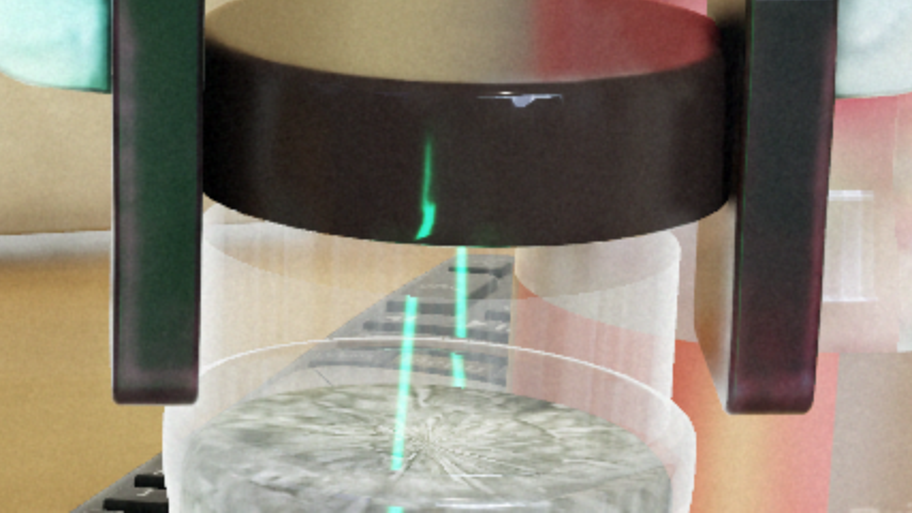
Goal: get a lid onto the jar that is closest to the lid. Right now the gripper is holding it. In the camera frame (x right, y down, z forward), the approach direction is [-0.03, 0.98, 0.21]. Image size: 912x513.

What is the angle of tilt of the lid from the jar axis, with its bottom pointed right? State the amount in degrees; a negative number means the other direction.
1.2
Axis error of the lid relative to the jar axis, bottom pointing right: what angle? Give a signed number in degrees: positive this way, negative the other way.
1.2
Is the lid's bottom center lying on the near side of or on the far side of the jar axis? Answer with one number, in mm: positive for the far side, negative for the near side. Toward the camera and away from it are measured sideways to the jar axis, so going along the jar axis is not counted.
1
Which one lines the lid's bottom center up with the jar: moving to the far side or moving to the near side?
near side
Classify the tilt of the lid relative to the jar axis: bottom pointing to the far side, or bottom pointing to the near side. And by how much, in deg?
0.0°
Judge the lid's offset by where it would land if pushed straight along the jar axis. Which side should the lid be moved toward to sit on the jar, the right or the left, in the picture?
left
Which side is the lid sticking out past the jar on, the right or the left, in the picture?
right
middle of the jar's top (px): (430, 403)
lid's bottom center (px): (460, 180)
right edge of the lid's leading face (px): (733, 188)
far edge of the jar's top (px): (434, 331)
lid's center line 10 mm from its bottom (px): (463, 61)
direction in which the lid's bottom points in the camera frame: [-0.01, 0.98, 0.21]
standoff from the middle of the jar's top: 19 mm
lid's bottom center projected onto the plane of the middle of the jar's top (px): (449, 399)
